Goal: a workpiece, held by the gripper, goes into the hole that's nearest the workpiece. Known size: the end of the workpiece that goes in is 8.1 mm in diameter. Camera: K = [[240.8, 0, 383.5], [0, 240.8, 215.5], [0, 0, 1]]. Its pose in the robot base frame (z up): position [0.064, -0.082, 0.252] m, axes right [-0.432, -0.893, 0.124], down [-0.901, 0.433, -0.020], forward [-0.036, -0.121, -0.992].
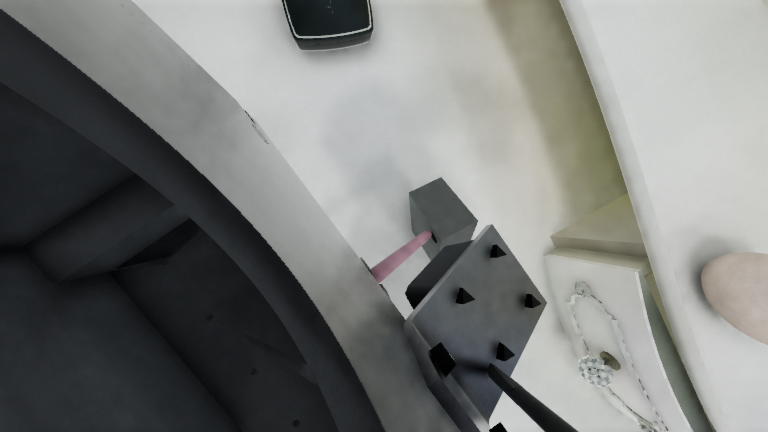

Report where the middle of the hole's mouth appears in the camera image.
(433, 237)

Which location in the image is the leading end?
(430, 232)

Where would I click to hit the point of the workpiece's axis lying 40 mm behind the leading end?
(381, 270)

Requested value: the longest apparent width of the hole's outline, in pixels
13 px

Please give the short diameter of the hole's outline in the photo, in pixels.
3 px

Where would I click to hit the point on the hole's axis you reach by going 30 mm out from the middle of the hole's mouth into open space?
(393, 257)

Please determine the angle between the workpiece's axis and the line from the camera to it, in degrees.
74.5°

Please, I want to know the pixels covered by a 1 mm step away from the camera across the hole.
0.4

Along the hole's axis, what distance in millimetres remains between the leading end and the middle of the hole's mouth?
1.2 mm

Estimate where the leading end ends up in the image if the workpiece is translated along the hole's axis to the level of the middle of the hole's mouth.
(432, 231)

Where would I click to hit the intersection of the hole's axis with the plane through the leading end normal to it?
(431, 238)

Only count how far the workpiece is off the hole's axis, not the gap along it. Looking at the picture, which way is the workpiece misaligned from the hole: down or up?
Up

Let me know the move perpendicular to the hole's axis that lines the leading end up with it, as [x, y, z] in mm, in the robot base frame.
[-4.6, 0.0, -3.0]

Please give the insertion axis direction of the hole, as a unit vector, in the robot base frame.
[0.00, -1.00, 0.00]

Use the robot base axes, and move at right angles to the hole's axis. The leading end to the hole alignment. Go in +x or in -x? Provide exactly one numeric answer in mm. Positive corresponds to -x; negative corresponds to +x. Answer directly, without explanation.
4.6

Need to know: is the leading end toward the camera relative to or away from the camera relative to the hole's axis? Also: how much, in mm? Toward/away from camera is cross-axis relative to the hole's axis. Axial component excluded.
Hard to tell from this view: probably between 11.0 mm toward and 0.0 mm. A closer look or another angle would help.

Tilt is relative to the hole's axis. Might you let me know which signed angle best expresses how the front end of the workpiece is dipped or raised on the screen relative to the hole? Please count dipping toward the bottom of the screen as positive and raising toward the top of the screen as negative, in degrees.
-11.0°

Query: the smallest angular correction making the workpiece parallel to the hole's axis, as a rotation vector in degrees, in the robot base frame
[-3, 0, -11]

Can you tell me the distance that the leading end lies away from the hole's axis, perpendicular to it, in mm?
5.5 mm
